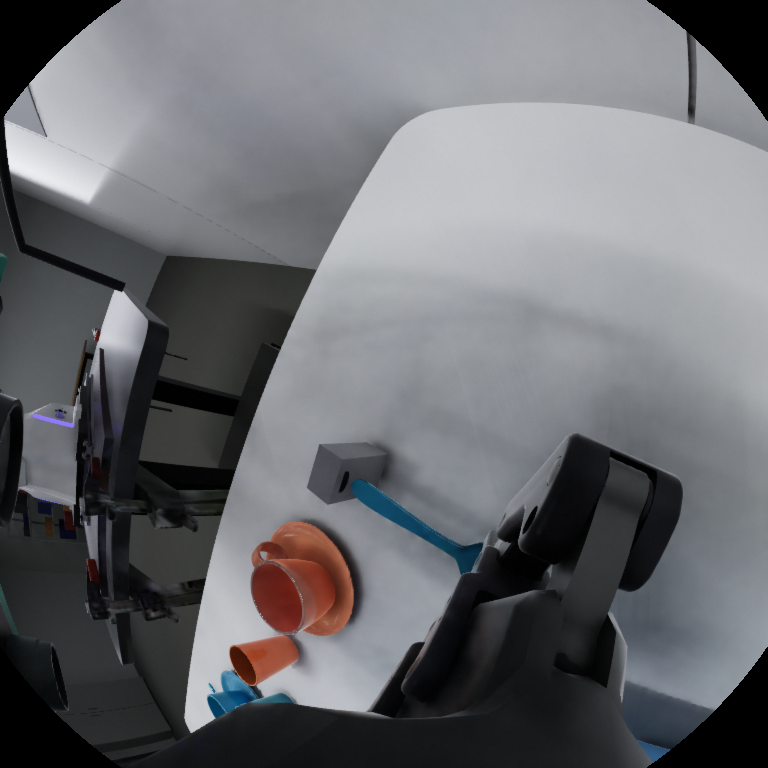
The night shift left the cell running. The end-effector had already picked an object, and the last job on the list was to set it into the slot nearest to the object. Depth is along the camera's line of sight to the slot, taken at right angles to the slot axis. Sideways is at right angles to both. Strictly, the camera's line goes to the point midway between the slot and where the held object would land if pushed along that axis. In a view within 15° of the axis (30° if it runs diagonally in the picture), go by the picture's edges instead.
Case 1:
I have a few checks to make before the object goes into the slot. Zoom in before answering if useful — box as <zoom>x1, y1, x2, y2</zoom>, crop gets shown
<zoom>320, 440, 420, 540</zoom>
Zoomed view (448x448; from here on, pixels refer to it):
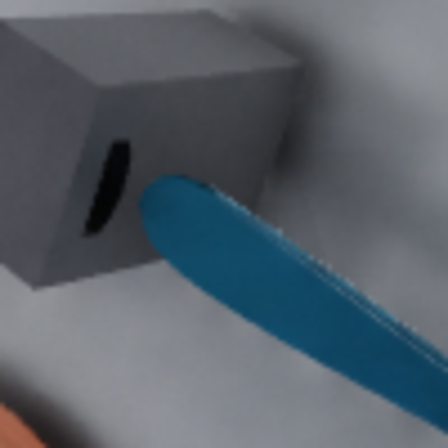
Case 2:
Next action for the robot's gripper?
Shift the object 2 mm down in the image and 2 mm closer to the camera. Then slide it straight in.
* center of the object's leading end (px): (147, 194)
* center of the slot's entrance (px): (110, 188)
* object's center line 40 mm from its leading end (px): (395, 352)
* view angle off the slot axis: 57°
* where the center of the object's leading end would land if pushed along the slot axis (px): (128, 181)
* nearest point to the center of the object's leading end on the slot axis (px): (130, 201)
